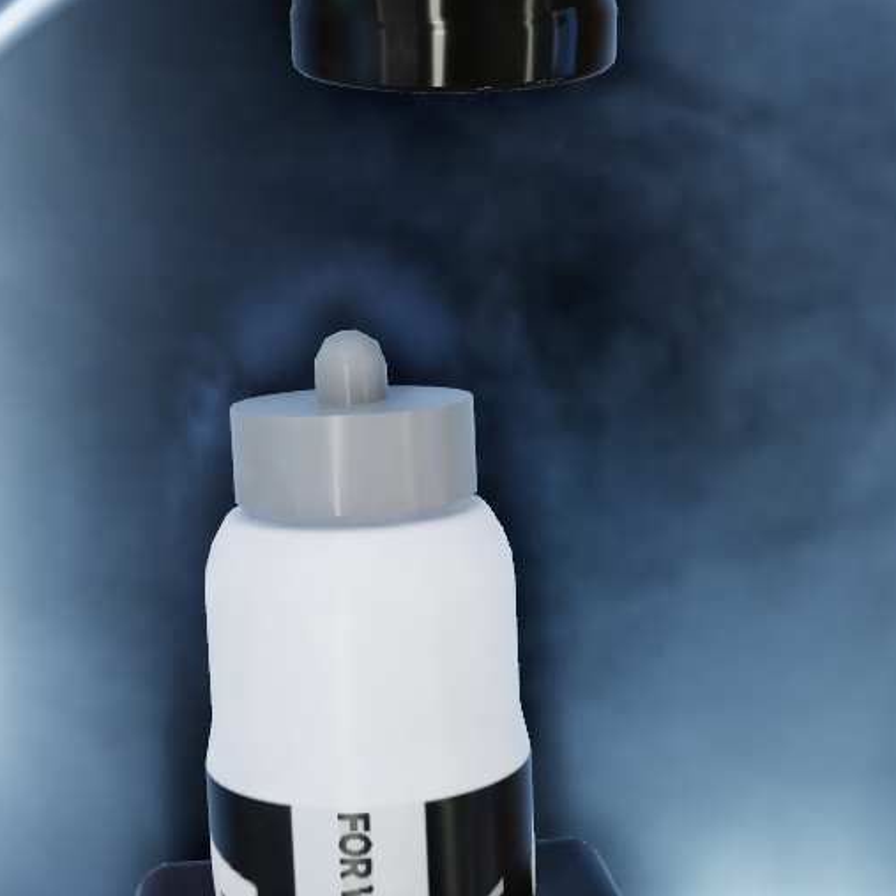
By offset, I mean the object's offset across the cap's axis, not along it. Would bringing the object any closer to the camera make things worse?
No

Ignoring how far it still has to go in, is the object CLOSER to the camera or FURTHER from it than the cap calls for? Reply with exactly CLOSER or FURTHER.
FURTHER

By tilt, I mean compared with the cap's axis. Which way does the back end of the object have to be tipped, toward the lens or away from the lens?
Away from the lens

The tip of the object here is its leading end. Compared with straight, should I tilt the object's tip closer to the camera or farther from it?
Closer to the camera.

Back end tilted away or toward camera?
toward

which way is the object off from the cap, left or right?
left

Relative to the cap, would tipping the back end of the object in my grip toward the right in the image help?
No
